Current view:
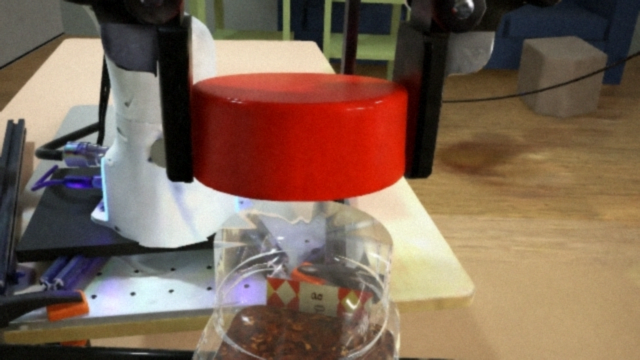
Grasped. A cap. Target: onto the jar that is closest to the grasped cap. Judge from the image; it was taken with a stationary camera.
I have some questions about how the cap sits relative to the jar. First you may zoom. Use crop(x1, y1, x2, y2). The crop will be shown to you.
crop(140, 30, 470, 360)
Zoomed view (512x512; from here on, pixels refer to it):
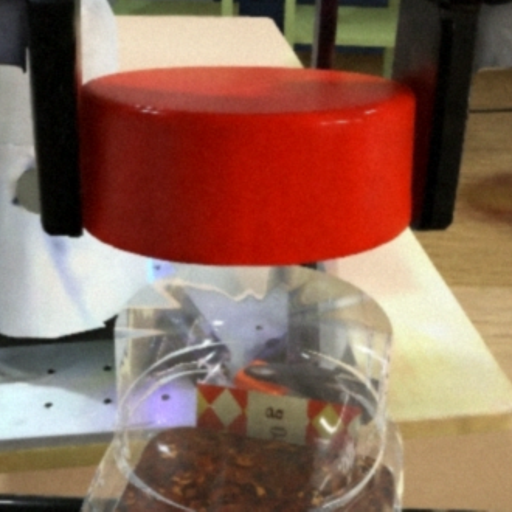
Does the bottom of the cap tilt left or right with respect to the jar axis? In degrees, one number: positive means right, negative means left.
1
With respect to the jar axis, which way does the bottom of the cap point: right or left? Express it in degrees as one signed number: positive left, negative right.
-1
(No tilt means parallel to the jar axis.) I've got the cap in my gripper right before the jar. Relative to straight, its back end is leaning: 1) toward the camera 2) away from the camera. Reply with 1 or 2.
2
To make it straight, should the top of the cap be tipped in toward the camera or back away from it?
It should be tipped 9 degrees in toward the camera.
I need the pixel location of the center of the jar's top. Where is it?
(254, 324)
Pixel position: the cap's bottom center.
(245, 213)
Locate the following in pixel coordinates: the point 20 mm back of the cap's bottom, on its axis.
(246, 96)
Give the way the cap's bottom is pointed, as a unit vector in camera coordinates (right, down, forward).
[-0.02, 0.96, 0.29]
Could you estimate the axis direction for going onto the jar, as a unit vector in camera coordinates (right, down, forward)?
[-0.03, 0.90, 0.44]
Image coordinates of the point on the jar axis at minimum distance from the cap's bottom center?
(256, 217)
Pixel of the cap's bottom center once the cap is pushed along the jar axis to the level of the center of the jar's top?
(243, 320)
